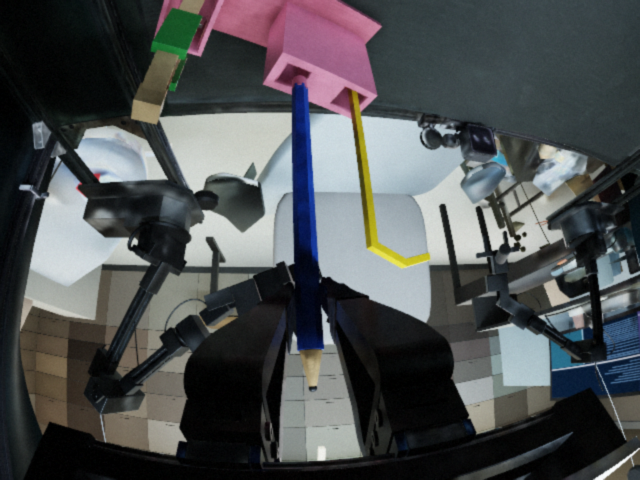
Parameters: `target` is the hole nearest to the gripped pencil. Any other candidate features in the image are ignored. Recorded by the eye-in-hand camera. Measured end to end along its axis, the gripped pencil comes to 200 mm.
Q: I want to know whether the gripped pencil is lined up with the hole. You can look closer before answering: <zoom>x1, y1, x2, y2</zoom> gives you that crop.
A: <zoom>250, 40, 350, 140</zoom>
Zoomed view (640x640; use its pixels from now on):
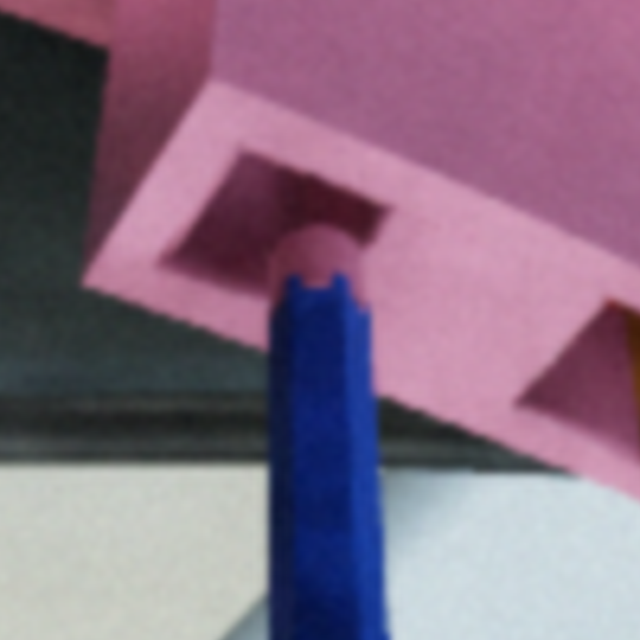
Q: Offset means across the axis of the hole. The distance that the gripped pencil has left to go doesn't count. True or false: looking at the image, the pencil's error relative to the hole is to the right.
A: True
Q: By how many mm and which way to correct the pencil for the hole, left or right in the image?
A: 5.0 mm left
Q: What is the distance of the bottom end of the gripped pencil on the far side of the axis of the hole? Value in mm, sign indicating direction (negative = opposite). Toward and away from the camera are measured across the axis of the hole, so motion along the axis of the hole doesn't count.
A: -0.4
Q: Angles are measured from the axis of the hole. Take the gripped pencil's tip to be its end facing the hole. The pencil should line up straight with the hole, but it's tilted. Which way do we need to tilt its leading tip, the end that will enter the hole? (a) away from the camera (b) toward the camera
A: b
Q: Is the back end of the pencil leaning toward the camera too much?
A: Yes
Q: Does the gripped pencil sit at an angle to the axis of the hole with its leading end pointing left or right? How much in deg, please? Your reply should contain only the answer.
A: left, 1 deg
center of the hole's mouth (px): [274, 236]
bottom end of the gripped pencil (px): [317, 258]
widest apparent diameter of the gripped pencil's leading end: 93 px
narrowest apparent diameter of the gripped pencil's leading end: 73 px
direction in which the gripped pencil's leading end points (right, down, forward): [-0.06, -0.89, 0.45]
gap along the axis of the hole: 4.6 mm
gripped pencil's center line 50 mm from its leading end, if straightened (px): [317, 576]
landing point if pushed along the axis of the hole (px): [317, 234]
